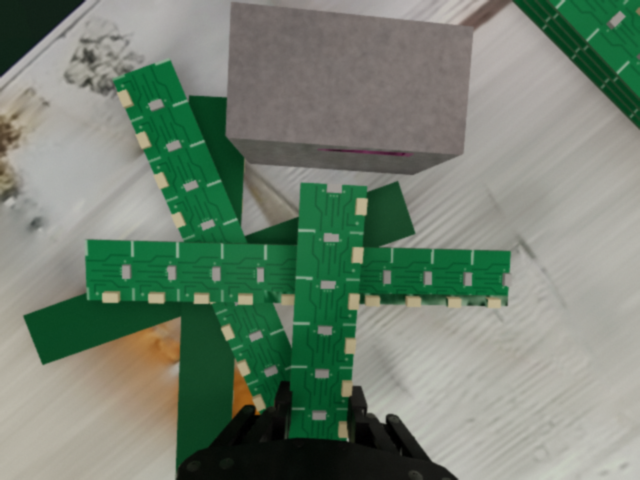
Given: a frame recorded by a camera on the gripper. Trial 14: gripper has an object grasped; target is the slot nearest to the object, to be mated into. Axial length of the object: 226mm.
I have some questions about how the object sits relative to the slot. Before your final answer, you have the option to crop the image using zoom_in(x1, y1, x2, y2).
zoom_in(120, 90, 510, 480)
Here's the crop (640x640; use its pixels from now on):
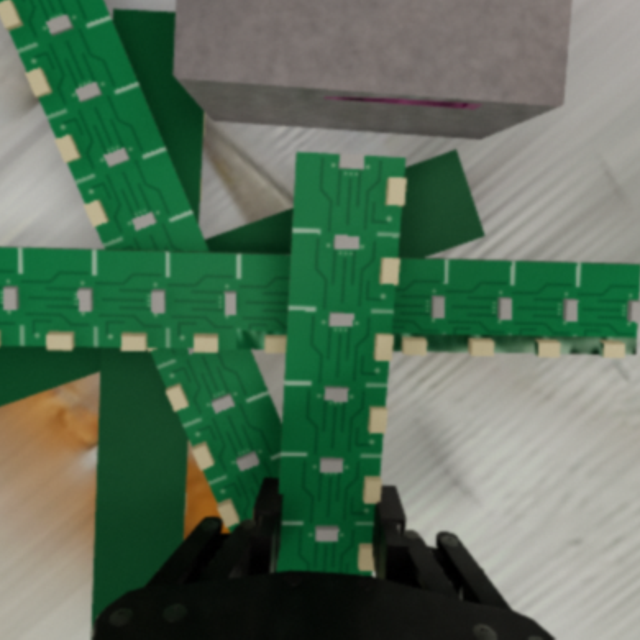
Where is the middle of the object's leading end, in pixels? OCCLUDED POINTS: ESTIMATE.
(351, 154)
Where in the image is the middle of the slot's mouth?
(402, 101)
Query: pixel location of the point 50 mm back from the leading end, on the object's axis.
(340, 328)
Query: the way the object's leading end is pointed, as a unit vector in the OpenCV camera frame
[0.06, -0.99, -0.13]
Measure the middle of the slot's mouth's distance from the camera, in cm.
13.2 cm
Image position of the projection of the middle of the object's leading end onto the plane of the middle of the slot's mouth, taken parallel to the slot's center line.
(354, 112)
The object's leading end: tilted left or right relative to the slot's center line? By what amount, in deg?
0°
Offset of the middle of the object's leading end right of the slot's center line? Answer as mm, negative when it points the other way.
-12.4
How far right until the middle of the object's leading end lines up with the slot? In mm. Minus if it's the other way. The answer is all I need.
12.4
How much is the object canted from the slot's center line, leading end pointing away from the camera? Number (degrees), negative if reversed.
-4
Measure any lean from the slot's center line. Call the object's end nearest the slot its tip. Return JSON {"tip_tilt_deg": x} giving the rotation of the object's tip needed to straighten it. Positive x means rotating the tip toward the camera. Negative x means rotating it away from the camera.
{"tip_tilt_deg": -4}
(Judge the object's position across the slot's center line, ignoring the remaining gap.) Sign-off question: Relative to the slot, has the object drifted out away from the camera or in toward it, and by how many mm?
Out away from the camera, 14.7 mm
